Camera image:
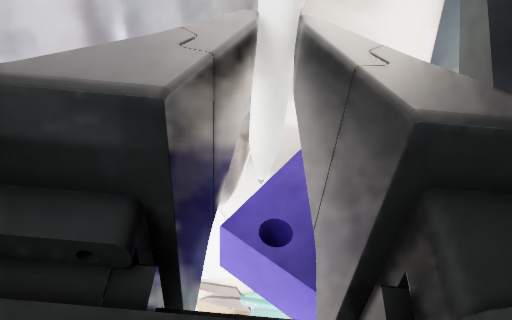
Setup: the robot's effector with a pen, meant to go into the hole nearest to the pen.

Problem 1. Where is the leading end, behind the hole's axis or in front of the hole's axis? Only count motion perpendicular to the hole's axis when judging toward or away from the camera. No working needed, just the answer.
behind
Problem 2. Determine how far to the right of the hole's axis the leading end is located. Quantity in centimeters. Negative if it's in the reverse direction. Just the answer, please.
-0.73
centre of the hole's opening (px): x=275, y=232
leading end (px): x=260, y=183
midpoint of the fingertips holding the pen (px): x=281, y=27
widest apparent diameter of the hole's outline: 34 px
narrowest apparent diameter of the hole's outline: 28 px
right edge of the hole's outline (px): x=293, y=234
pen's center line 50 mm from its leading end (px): x=273, y=58
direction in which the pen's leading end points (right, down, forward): [-0.06, 0.69, 0.72]
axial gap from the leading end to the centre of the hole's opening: 1.39 cm
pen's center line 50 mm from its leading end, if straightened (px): x=272, y=58
